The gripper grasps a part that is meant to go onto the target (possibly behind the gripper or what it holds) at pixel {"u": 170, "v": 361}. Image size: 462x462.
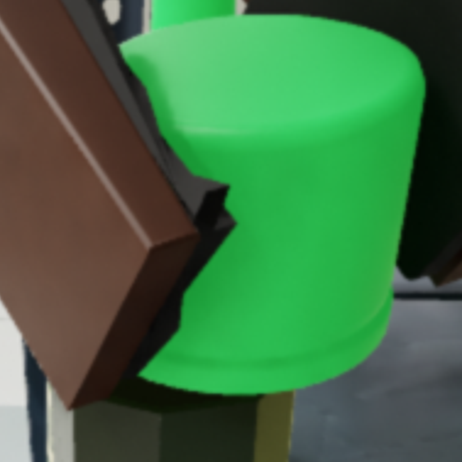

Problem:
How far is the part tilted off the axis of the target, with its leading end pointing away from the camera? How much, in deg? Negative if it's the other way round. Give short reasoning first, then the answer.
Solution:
If it were straight, the part would be seen about 69° from end-on
It's seen about 58° from end-on
Its top leans 69 - 58 = 11° closer to the camera, so its leading end points farther from the camera
Answer: 11
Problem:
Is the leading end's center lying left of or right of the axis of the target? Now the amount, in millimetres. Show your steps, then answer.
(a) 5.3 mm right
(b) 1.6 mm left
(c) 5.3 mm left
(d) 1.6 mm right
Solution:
Leading end at x=226, y=307, target at x=170, y=361
Gap along the axis ≈ 5.9 mm
Pushed straight on, it lands at x=222, y=359
Its miss has a component of 52.2 px right
Scale that way ≈ 9.92 px/mm
Offset = 52.2 / 9.92 = 5.3 mm
Answer: a
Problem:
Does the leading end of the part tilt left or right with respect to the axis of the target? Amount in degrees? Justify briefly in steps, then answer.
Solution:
Leading end at x=226, y=307
20 mm back along its center line: x=244, y=120
If it were straight, that would be at x=239, y=106
The difference has a component of 4.9 px right
At about 11.44 px/mm, that's 4.9 / 11.44 = 0.4 mm
Its top leans asin(0.4 / 20) = 1° that way, so its leading end points left
Answer: Left, 1°
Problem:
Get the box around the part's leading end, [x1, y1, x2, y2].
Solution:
[75, 234, 387, 396]
